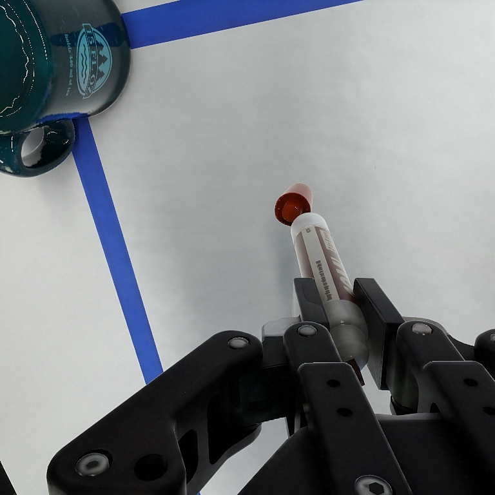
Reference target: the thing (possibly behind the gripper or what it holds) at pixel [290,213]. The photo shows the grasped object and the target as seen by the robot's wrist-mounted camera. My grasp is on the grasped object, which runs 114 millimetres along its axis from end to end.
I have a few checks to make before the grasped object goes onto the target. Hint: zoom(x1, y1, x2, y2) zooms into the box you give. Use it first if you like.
zoom(260, 170, 360, 270)
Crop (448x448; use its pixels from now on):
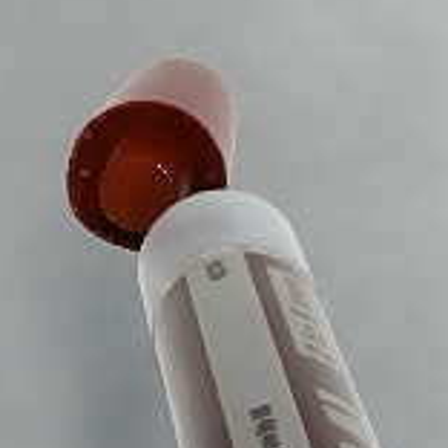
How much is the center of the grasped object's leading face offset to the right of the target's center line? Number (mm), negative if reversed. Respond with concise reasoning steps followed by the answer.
Leading end at (218, 264), target at (138, 194)
Gap along the axis ≈ 3.4 mm
Pushed straight on, it lands at (222, 253)
Its miss has a component of 99.8 px to the right
Scale that way ≈ 9.01 px/mm
Offset = 99.8 / 9.01 = 11.1 mm
So: +11.1
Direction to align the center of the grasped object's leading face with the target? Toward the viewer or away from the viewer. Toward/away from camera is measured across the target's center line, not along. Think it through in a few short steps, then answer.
Leading end at (218, 264), target at (138, 194)
Gap along the axis ≈ 3.4 mm
Pushed straight on, it lands at (222, 253)
Its miss has a component of 21.4 px away from the viewer
Scale that way ≈ 8.38 px/mm
Offset = 21.4 / 8.38 = 2.6 mm
So: Toward
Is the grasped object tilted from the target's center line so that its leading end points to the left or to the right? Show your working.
Leading end at (218, 264)
30 mm back along its center line: (256, 384)
If it were straight, that would be at (177, 378)
The difference has a component of 74.8 px to the right
At about 10.33 px/mm, that's 74.8 / 10.33 = 7.2 mm
Its rear end leans asin(7.2 / 30) = 14° that way, so its leading end points to the left
So: Left
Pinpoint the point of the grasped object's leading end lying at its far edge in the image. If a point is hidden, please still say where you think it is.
(189, 334)
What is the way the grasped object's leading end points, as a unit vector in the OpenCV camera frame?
[-0.01, -0.42, 0.91]
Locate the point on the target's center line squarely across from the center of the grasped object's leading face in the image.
(133, 205)
